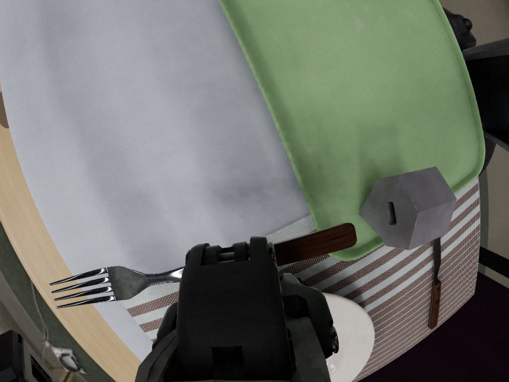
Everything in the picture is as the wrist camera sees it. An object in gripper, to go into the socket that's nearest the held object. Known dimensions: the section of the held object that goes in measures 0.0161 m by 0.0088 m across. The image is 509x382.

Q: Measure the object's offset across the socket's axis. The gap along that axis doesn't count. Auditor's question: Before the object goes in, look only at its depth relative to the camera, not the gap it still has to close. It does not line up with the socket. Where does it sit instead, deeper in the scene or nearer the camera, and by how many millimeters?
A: Nearer the camera, 5.8 mm
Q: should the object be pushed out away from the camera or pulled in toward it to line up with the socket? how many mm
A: pushed out away from the camera, 5.8 mm
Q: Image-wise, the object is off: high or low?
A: Low
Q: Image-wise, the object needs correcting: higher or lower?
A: Higher
